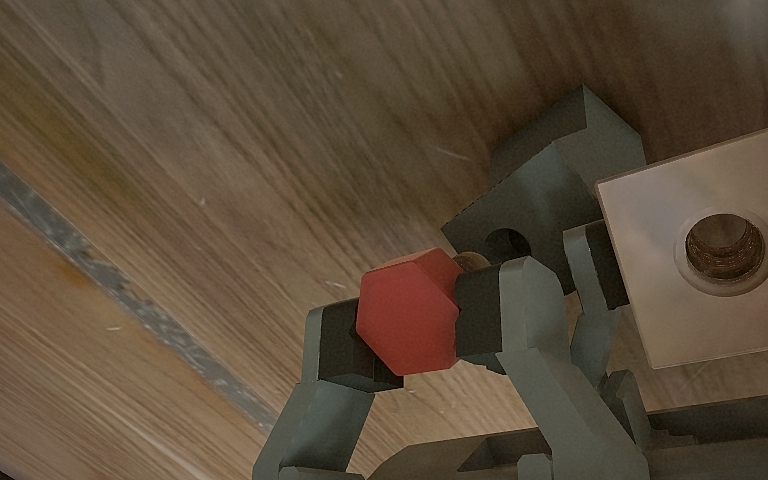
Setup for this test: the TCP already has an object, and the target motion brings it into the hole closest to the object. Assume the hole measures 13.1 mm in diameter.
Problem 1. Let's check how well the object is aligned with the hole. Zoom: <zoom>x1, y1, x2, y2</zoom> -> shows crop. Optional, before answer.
<zoom>340, 160, 570, 390</zoom>
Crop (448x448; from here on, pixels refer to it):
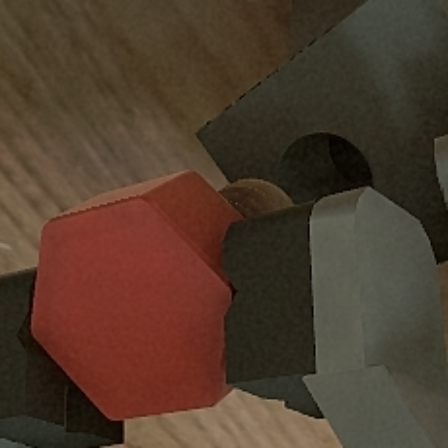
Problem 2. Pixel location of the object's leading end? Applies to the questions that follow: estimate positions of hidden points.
[258, 224]
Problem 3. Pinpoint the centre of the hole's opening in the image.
[324, 180]
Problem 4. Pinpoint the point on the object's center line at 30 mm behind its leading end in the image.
[142, 302]
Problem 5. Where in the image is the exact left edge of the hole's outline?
[278, 174]
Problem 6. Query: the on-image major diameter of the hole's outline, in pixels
100 px
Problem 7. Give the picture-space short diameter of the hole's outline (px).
90 px
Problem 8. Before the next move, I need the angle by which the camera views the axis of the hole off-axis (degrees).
24.5°
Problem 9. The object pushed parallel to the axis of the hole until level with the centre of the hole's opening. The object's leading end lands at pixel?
[301, 193]
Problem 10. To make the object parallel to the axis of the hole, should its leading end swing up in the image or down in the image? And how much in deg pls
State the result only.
Up, 0.1°
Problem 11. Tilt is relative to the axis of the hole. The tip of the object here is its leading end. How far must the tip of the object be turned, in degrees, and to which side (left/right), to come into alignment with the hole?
1.5 degrees, left
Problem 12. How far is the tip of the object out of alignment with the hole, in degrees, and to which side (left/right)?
1.5 degrees, right
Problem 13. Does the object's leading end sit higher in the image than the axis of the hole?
No
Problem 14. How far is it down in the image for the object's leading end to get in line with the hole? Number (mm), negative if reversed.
-2
